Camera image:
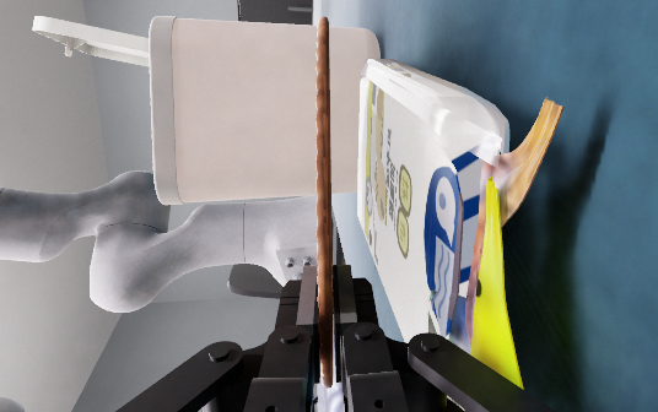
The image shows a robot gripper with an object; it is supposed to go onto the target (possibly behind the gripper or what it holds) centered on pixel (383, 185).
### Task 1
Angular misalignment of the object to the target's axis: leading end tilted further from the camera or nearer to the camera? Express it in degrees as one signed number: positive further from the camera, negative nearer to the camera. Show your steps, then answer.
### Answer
If it were straight, the object would be seen about 85° from end-on
It's seen about 90° from end-on
Its back end leans 90 - 85 = 5° further from the camera, so its leading end points nearer to the camera
So: -5
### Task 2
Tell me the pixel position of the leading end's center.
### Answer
[331, 198]
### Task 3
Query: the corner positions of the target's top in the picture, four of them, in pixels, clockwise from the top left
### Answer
[360, 59], [449, 115], [425, 406], [355, 215]
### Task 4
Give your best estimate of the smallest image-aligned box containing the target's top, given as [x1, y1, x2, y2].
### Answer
[355, 59, 449, 406]
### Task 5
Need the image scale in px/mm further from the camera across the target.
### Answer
0.4
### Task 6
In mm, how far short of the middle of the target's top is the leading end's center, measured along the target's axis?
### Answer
26.5 mm
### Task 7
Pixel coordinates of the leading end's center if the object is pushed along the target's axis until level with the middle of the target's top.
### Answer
[387, 196]
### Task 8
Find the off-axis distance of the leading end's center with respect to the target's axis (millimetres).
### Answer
9.1
